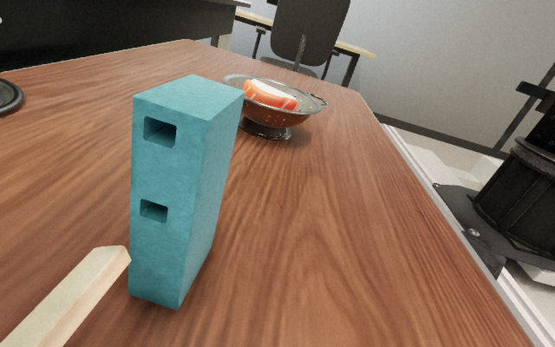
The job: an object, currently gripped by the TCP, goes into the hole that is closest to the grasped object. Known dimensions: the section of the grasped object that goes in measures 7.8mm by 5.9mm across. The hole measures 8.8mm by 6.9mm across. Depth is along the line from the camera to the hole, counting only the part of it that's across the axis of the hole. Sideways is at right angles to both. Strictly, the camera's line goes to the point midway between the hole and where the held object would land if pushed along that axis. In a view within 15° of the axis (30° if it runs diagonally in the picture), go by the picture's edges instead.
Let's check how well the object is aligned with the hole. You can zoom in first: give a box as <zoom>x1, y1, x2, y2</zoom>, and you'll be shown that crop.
<zoom>20, 167, 200, 347</zoom>
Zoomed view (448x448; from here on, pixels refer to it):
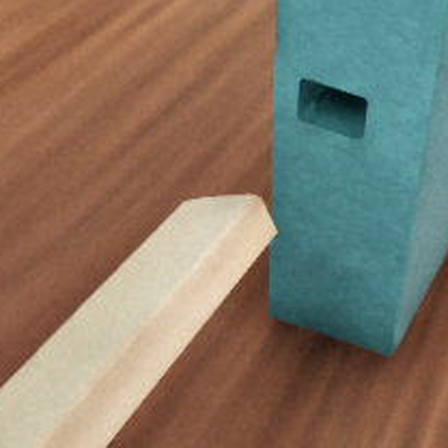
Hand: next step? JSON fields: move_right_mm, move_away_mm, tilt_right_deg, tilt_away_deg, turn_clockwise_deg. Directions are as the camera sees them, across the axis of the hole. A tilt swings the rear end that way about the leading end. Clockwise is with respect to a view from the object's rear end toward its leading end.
{"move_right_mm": -0.1, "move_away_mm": 0.1, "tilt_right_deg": -1, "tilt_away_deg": -2, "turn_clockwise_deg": 21}
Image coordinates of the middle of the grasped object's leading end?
(238, 211)
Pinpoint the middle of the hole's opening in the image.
(331, 109)
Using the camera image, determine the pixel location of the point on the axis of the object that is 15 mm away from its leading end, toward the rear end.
(121, 343)
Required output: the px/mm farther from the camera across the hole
5.9
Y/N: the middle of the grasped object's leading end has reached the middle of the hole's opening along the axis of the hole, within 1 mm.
No
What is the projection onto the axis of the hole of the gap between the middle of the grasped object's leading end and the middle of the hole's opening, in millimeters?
17.8 mm
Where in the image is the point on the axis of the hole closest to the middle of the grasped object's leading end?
(237, 211)
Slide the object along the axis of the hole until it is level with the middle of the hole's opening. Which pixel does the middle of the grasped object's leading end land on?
(332, 110)
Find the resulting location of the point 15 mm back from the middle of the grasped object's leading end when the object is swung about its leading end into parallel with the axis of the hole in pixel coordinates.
(119, 338)
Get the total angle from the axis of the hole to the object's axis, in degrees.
2°
